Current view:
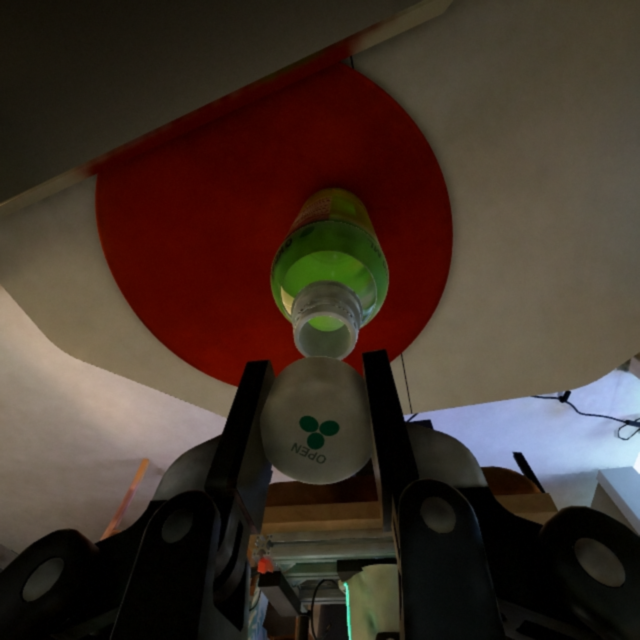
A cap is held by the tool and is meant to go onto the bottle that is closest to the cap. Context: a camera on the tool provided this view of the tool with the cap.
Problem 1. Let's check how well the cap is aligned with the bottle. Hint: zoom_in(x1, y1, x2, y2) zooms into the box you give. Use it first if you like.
zoom_in(180, 240, 440, 500)
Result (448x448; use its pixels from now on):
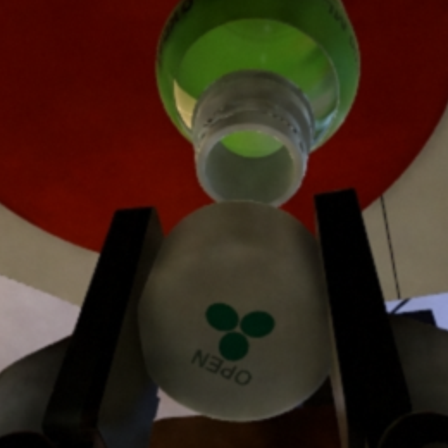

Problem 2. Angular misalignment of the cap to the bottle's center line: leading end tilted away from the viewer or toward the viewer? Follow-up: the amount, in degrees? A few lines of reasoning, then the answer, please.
If it were straight, the cap would be seen about 46° from end-on
It's seen about 31° from end-on
Its rear end leans 46 - 31 = 15° toward the viewer, so its leading end points away from the viewer
So: 15 degrees away

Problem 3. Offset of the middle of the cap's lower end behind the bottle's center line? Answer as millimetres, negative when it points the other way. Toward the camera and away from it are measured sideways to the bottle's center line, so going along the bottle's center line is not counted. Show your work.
Leading end at x=241, y=276, bottle at x=249, y=170
Gap along the axis ≈ 32.9 mm
Pushed straight on, it lands at x=249, y=171
Its miss has a component of 0.9 px away from the viewer
Scale that way ≈ 3.61 px/mm
Offset = 0.9 / 3.61 = 0.2 mm
So: 0.2

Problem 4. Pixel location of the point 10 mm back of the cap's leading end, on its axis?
x=238, y=310

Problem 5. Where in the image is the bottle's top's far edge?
x=246, y=213

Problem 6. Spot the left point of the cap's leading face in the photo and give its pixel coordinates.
x=156, y=269

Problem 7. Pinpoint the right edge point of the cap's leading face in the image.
x=327, y=283

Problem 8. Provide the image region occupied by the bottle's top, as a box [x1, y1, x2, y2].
[195, 123, 303, 212]

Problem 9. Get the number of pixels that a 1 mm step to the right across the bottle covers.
4.4

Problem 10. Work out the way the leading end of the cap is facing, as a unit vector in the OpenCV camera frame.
[0.05, -0.27, 0.96]

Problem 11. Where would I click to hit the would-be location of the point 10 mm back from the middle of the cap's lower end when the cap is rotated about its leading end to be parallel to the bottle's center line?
x=237, y=323
